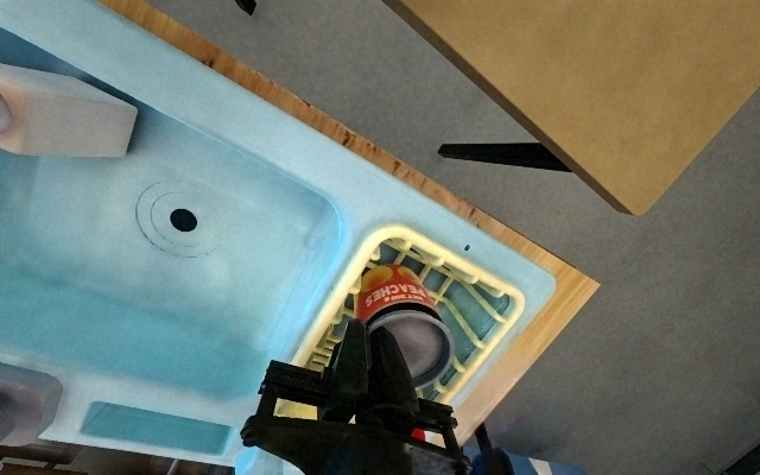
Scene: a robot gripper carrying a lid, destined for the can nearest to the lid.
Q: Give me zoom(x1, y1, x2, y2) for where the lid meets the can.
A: zoom(300, 240, 470, 410)
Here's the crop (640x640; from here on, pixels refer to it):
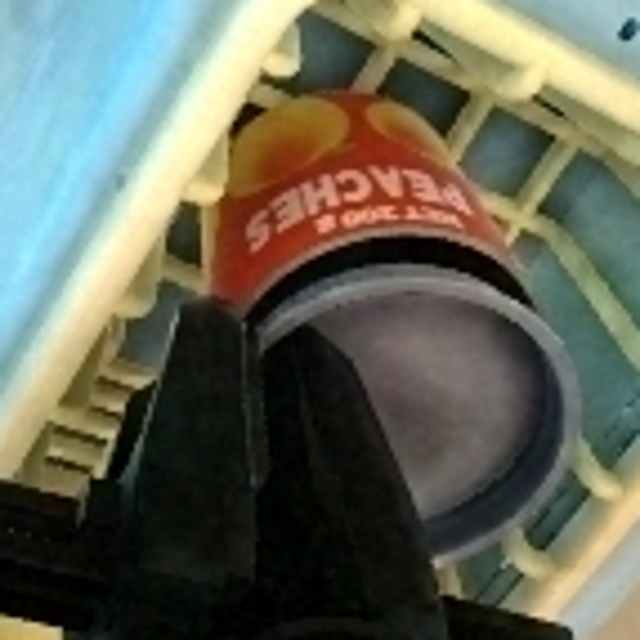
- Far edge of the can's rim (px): (421, 489)
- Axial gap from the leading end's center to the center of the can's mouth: 3 mm
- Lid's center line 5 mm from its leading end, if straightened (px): (394, 422)
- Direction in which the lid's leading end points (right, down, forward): [-0.08, -0.34, 0.94]
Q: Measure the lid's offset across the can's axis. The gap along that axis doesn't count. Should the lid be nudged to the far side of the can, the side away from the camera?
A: No
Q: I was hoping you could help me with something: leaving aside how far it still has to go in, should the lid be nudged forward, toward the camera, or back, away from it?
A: forward
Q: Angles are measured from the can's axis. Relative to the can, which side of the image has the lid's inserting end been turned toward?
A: Right
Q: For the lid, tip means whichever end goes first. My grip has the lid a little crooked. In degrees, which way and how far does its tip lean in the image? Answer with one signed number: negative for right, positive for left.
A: -3.7°
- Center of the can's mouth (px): (384, 374)
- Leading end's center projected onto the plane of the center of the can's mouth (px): (383, 388)
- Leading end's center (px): (387, 401)
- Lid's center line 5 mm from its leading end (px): (392, 422)
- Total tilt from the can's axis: 3.9°
